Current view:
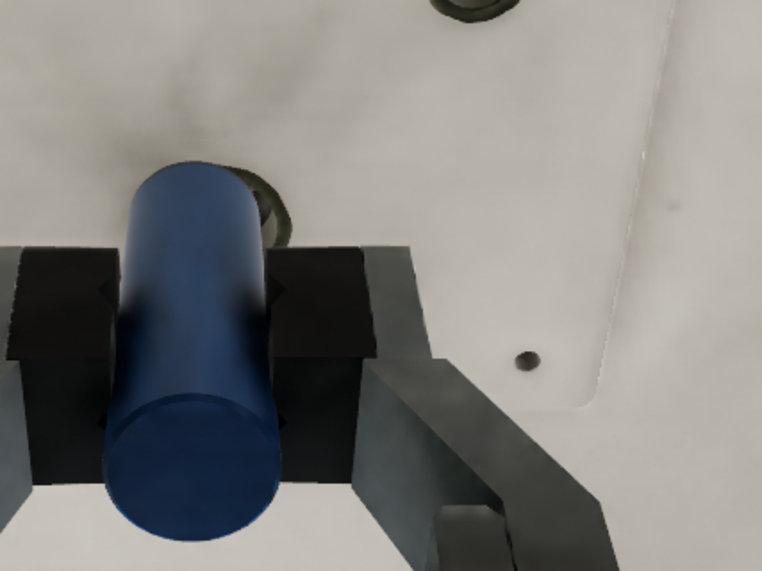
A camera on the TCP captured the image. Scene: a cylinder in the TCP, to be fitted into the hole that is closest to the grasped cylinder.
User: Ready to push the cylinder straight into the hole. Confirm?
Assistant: No. Swing the cylinder's tail end 10 degrees away from the camera, pivoting on its leading end. Move the cylinder 2.1 mm right and 10.5 mm away from the camera. Then slide it straight in.
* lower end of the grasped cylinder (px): x=193, y=218
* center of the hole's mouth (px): x=210, y=231
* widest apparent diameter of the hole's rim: 134 px
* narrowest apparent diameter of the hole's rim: 107 px
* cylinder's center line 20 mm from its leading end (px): x=193, y=303
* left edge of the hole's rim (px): x=142, y=232
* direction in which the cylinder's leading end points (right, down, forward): [-0.02, -0.35, 0.94]
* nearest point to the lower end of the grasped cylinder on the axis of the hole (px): x=211, y=285
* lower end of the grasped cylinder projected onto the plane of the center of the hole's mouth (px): x=193, y=166
